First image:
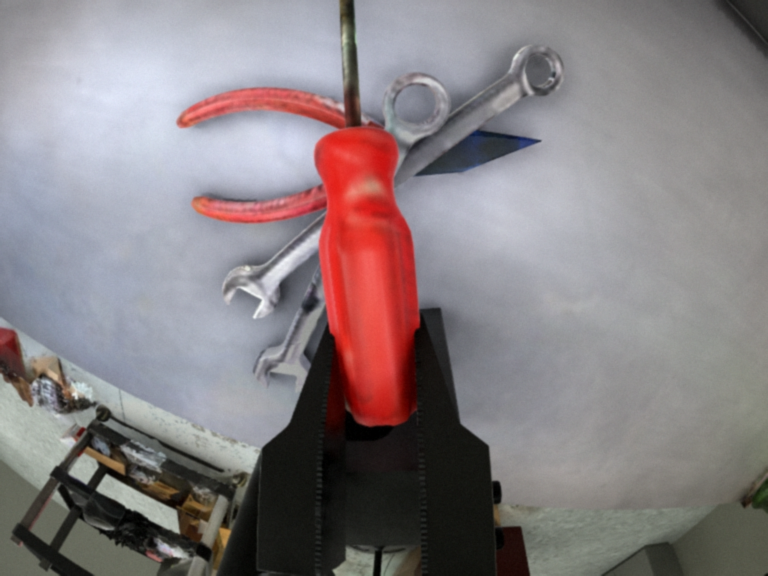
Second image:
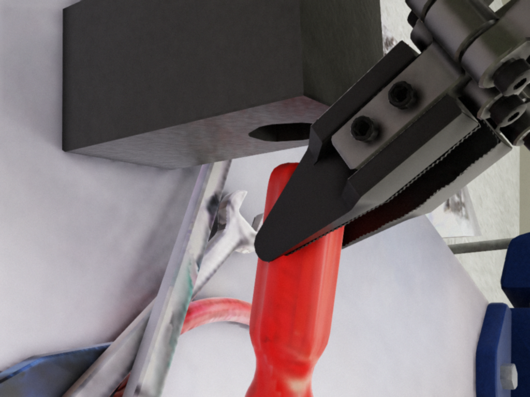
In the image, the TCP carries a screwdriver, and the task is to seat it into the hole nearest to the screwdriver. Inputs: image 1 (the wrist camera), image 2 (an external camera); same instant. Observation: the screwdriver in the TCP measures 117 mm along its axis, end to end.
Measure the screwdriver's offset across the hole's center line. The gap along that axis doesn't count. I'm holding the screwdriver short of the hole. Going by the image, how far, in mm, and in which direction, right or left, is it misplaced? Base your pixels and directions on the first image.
5.3 mm, right
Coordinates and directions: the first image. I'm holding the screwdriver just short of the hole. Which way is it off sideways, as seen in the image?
Right.
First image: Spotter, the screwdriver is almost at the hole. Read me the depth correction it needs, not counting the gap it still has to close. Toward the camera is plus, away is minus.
-12.9 mm
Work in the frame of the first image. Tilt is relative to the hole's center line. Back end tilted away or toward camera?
away
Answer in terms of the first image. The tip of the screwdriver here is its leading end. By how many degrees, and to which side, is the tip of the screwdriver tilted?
3° to the left
